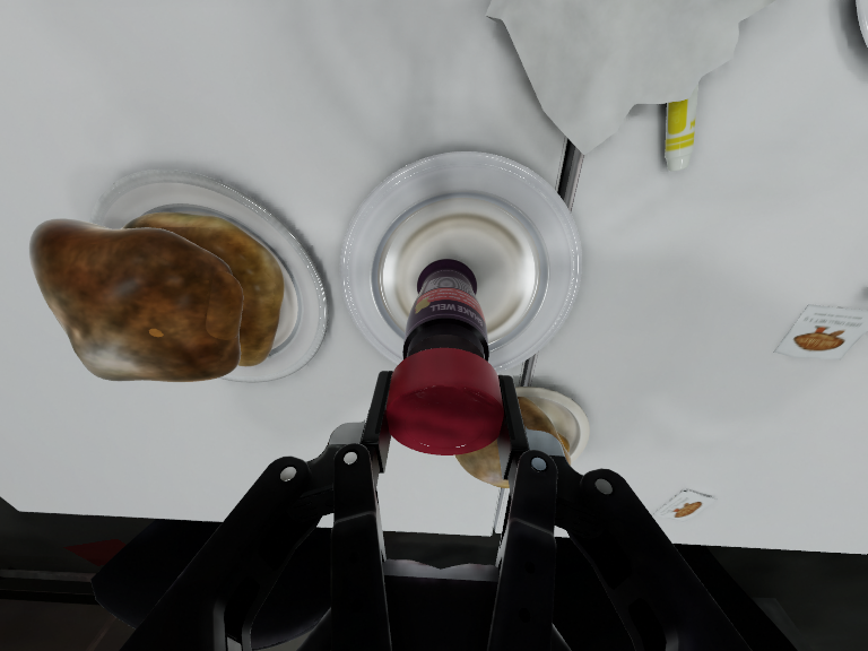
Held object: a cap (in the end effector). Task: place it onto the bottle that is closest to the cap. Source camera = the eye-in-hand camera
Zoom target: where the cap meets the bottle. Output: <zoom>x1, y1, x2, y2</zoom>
<zoom>350, 260, 550, 460</zoom>
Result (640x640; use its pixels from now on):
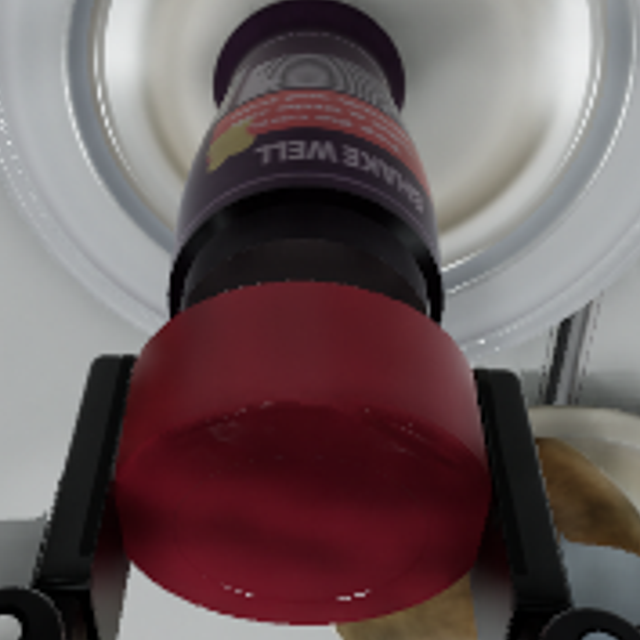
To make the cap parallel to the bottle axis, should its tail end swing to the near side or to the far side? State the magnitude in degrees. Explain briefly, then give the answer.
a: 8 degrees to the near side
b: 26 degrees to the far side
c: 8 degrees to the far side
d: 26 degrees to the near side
If it were straight, the cap would be seen about 42° from end-on
It's seen about 50° from end-on
Its tail end leans 50 - 42 = 8° to the far side, so its leading end points to the near side
Answer: a
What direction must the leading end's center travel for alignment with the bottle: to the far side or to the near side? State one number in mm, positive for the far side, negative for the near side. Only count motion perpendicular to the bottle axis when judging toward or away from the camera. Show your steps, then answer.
Leading end at (301, 405), bottle at (304, 348)
Gap along the axis ≈ 19.3 mm
Pushed straight on, it lands at (302, 323)
Its miss has a component of 24.9 px to the near side
Scale that way ≈ 4.93 px/mm
Offset = 24.9 / 4.93 = 5.1 mm
Answer: 5.1
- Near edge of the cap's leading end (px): (303, 278)
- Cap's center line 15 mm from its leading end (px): (300, 494)
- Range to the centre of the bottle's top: 16.2 cm
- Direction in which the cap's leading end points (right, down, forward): [0.03, -0.63, 0.78]
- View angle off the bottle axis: 38 degrees
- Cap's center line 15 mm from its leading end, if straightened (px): (299, 483)
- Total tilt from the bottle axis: 9 degrees
